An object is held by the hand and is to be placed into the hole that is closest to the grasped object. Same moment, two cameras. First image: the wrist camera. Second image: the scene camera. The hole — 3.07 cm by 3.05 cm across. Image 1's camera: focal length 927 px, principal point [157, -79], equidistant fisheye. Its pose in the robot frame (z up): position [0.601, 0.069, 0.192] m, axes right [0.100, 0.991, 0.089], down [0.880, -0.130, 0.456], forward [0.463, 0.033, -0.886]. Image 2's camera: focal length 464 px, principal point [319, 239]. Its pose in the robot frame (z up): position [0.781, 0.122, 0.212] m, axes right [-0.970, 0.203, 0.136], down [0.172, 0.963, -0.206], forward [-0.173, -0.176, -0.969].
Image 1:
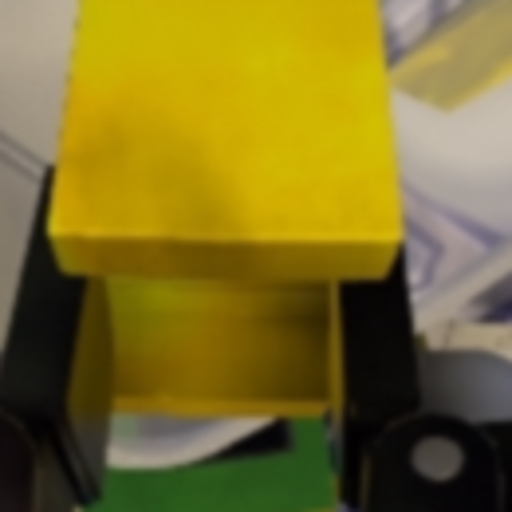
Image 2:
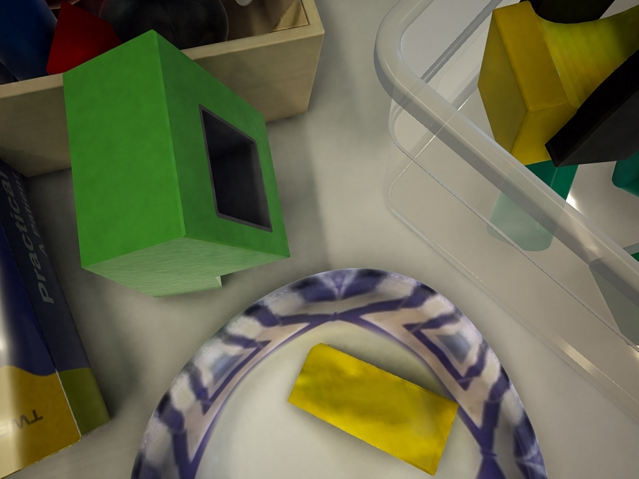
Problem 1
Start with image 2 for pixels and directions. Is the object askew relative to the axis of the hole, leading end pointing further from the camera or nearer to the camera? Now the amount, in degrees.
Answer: Nearer, 10°
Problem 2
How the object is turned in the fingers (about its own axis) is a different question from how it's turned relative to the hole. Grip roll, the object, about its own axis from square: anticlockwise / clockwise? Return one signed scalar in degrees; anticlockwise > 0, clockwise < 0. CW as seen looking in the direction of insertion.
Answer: 0
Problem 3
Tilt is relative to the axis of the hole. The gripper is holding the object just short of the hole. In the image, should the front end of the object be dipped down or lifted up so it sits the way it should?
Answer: down
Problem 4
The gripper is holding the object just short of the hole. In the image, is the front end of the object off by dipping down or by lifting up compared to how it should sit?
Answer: up
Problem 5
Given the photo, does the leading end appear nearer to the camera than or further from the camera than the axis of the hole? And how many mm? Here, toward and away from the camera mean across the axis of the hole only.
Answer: Further, 4 mm
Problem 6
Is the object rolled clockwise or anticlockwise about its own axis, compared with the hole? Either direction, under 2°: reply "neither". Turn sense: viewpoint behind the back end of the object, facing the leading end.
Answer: Clockwise
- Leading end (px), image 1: [219, 320]
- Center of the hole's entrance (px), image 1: [210, 389]
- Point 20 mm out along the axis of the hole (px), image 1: [211, 382]
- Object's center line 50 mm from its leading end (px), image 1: [226, 140]
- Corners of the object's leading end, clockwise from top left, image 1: [124, 226], [319, 229], [324, 418], [107, 413]
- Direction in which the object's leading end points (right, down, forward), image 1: [0.04, 0.71, 0.71]
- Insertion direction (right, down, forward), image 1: [0.04, 0.55, 0.83]
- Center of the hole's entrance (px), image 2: [238, 173]
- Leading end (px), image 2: [498, 95]
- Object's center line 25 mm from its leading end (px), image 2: [599, 71]
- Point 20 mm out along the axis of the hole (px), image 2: [298, 153]
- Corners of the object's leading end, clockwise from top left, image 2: [491, 8], [528, 110], [503, 170], [476, 84]
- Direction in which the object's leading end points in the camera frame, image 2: [-0.97, 0.20, 0.13]
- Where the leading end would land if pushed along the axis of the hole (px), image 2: [246, 180]
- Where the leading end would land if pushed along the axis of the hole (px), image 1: [213, 370]
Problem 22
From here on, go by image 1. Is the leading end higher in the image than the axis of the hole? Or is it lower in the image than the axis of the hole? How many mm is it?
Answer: Higher, 4 mm
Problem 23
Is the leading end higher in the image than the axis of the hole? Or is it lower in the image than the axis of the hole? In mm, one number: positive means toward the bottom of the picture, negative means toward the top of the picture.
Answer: -4
